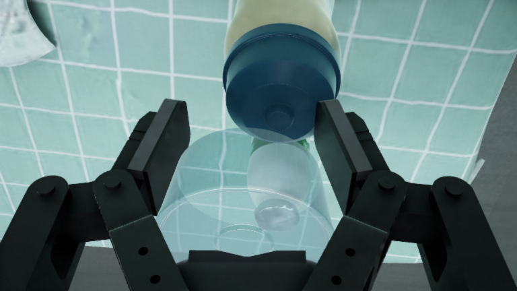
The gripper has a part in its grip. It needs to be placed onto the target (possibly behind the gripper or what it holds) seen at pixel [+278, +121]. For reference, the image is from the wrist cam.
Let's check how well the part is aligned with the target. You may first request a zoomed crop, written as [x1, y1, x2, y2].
[100, 11, 380, 291]
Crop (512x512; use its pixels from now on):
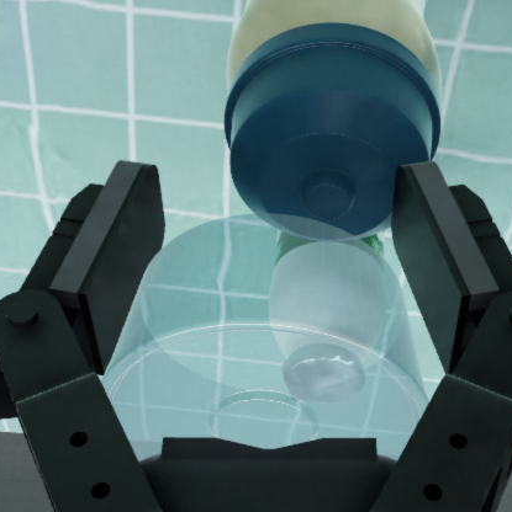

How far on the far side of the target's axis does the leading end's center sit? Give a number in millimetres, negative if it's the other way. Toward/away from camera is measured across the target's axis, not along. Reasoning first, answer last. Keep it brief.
Leading end at (271, 311), target at (327, 203)
Gap along the axis ≈ 33.2 mm
Pushed straight on, it lands at (284, 189)
Its miss has a component of 10.3 px towards the camera
Scale that way ≈ 3.63 px/mm
Offset = 10.3 / 3.63 = 2.8 mm
Answer: -2.8

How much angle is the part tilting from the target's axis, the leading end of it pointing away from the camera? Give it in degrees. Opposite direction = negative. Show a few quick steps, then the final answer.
If it were straight, the part would be seen about 49° from end-on
It's seen about 48° from end-on
Its tail end leans 49 - 48 = 1° towards the camera, so its leading end points away from the camera
Answer: 1
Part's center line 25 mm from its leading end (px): (263, 426)
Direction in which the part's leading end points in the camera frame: [0.04, -0.70, 0.72]
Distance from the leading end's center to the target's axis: 9.5 mm
